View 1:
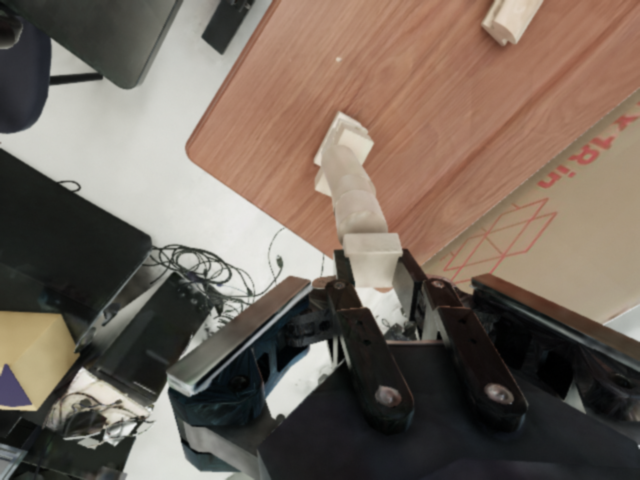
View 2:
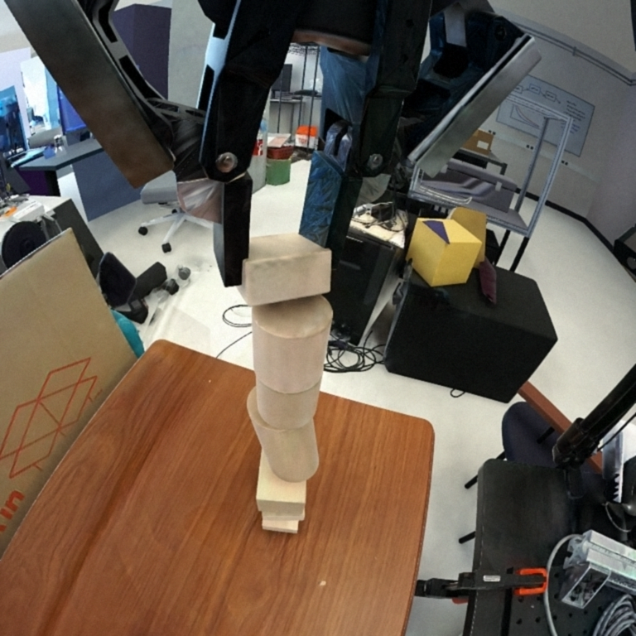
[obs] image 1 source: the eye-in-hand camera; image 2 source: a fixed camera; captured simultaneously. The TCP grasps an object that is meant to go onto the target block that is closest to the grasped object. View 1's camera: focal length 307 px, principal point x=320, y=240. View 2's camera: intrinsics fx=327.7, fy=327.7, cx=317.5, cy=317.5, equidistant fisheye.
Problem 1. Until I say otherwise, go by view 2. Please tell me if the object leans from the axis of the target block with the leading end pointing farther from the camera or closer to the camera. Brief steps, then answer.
Leading end at x=277, y=284
10 mm back along its center line: x=276, y=257
If it were straight, that would be at x=278, y=260
The difference has a component of 3.5 px farther from the camera
At about 1.49 px/mm, that's 3.5 / 1.49 = 2.3 mm
Its back end leans asin(2.3 / 10) = 13° that way, so its leading end points closer to the camera
=> closer
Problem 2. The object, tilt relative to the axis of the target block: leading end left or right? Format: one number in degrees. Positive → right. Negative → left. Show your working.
Leading end at x=277, y=284
10 mm back along its center line: x=276, y=257
If it were straight, that would be at x=278, y=260
The difference has a component of 2.4 px left
At about 2.9 px/mm, that's 2.4 / 2.9 = 0.8 mm
Its back end leans asin(0.8 / 10) = 5° that way, so its leading end points right
=> 5
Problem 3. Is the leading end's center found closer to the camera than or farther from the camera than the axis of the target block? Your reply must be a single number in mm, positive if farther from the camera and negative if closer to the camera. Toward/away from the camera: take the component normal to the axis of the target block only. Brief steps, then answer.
View 2: leading end at x=277, y=284, target block at x=292, y=308
View 1: leading end at x=367, y=251, target block at x=362, y=233
Let g be the gap along the axis, d the offset away from view 2's camera, and s the offset to the right in view 2
s ≈ -5.9 mm
In view 2 it looks 8.1 mm out along the axis: 0.77 g + 0.63 d + 0.02 s = 8.1
In view 1 it looks -0.1 mm across the axis (right is positive): -0.63 d - 0.77 s = -0.1
Solving: g = 4.6 mm, d = 7.4 mm
=> 7.4
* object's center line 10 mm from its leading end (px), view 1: x=369, y=264
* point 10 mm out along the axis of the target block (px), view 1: x=365, y=242
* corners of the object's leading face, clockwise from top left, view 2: x=228, y=277, x=298, y=266, x=333, y=292, x=248, y=308
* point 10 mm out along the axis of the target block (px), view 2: x=294, y=285
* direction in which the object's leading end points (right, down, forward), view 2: [-0.02, 0.89, 0.47]
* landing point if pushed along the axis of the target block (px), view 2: x=276, y=294
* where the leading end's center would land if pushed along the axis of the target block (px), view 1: x=366, y=247
